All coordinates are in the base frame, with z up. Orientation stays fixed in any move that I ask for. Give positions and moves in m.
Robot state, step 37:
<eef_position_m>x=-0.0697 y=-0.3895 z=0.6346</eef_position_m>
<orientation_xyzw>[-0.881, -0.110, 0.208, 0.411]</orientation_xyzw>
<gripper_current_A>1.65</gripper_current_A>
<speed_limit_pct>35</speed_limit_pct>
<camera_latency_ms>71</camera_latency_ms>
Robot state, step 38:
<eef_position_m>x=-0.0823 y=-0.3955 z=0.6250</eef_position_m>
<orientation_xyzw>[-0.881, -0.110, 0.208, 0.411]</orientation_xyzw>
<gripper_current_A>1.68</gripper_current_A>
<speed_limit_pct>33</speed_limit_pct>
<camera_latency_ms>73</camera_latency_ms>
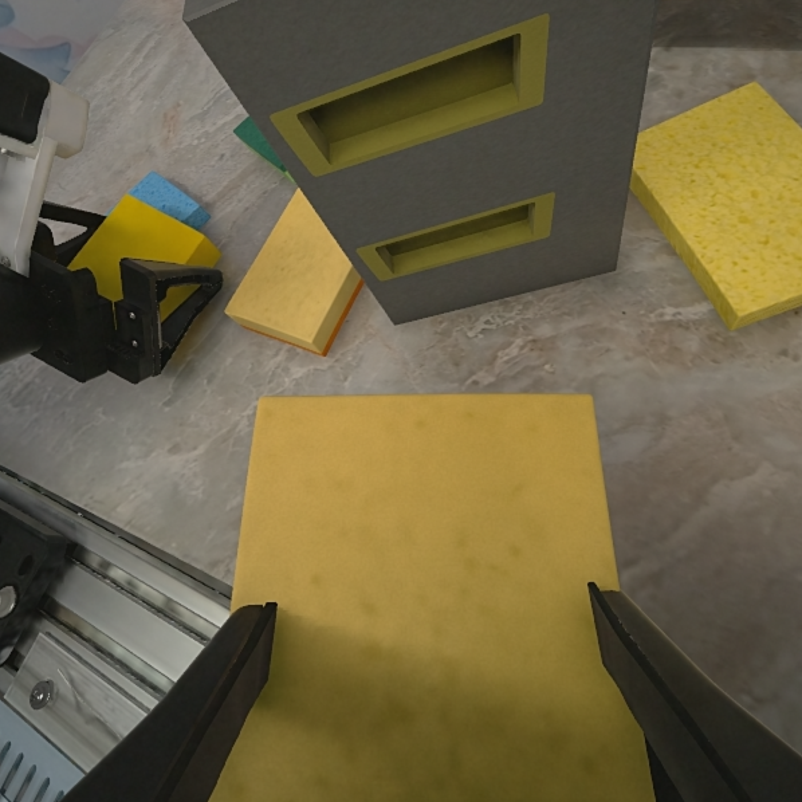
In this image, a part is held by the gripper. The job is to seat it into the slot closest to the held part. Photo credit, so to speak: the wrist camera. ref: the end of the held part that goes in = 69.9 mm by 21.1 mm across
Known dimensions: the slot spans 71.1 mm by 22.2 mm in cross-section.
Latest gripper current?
1.68 A
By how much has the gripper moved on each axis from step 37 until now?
x=-0.0126 y=-0.0060 z=-0.0096
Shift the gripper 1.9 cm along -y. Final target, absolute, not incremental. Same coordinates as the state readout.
x=-0.0823 y=-0.4145 z=0.6250
